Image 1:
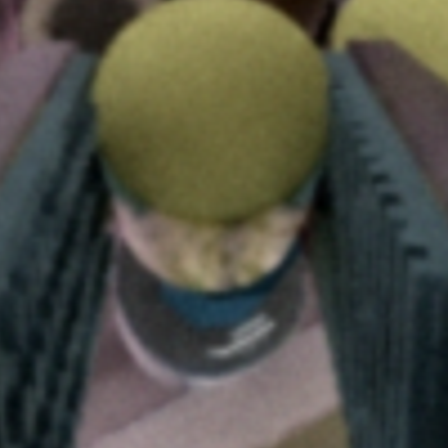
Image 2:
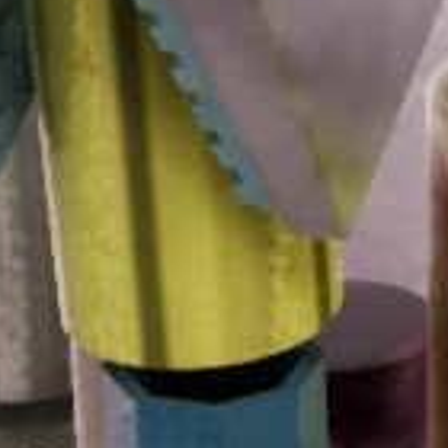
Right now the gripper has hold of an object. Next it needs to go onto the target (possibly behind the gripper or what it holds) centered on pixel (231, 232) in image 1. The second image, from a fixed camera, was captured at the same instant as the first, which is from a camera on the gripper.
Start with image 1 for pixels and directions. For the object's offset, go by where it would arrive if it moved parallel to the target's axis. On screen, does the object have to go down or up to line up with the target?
Down
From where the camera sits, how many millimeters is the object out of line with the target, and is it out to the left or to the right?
2.4 mm, to the left
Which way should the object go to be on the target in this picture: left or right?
right
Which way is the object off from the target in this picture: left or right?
left
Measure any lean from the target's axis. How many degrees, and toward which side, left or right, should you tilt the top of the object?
3.0 degrees, right
